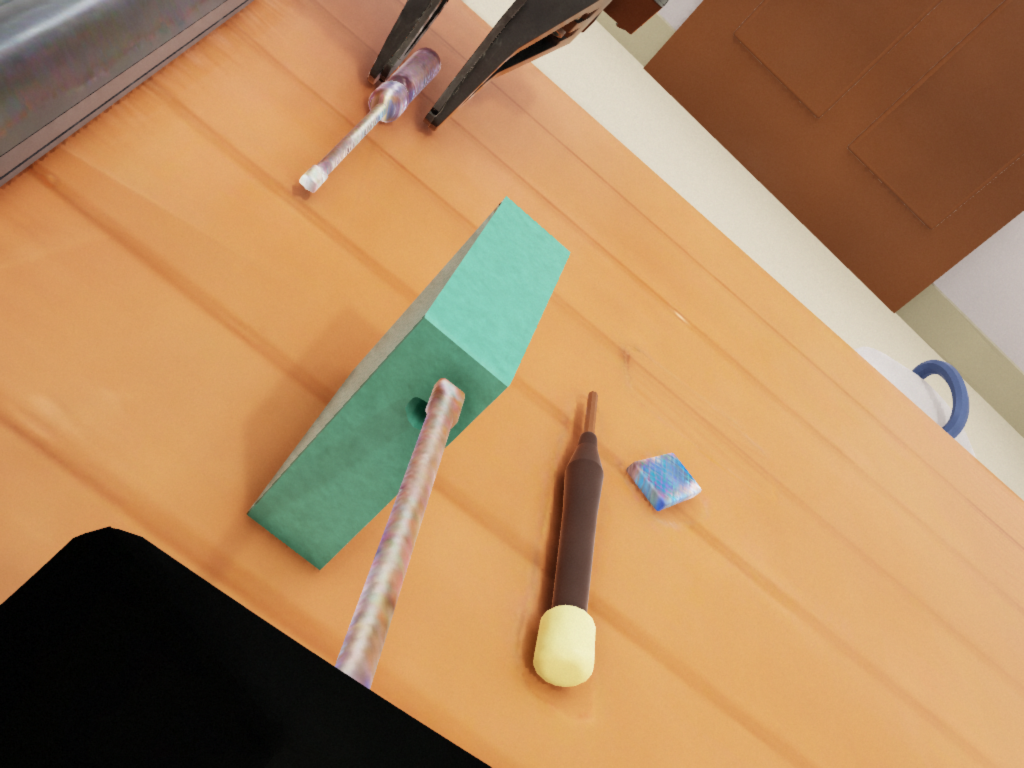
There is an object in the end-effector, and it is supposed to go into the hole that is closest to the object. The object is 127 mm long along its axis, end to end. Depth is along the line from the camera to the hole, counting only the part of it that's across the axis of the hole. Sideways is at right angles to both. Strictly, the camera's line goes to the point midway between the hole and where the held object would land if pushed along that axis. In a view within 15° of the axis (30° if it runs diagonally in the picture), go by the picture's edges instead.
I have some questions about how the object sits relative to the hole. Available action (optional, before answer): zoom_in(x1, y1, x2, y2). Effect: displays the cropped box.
zoom_in(330, 250, 580, 500)
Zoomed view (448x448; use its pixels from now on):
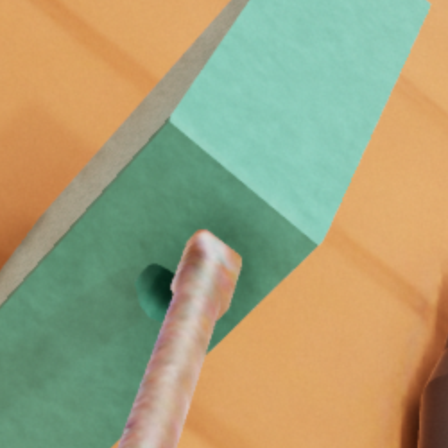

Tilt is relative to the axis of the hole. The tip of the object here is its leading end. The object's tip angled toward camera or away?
away

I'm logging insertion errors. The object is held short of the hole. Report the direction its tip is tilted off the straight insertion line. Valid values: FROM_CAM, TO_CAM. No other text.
FROM_CAM

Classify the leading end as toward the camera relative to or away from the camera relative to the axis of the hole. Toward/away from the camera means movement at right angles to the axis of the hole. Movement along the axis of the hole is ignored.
Toward

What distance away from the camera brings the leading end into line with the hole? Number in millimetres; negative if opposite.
10

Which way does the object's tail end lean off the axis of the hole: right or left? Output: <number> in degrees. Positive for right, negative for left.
5

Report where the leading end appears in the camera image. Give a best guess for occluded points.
(215, 250)

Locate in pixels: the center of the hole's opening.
(166, 298)

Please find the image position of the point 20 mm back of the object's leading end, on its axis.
(180, 355)

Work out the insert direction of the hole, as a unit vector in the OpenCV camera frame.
[0.22, -0.49, 0.84]

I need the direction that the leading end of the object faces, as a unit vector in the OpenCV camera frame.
[0.09, -0.42, 0.90]

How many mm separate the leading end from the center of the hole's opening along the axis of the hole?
4 mm

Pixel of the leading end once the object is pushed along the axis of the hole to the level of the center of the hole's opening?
(226, 230)

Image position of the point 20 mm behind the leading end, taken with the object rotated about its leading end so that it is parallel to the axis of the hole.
(147, 372)
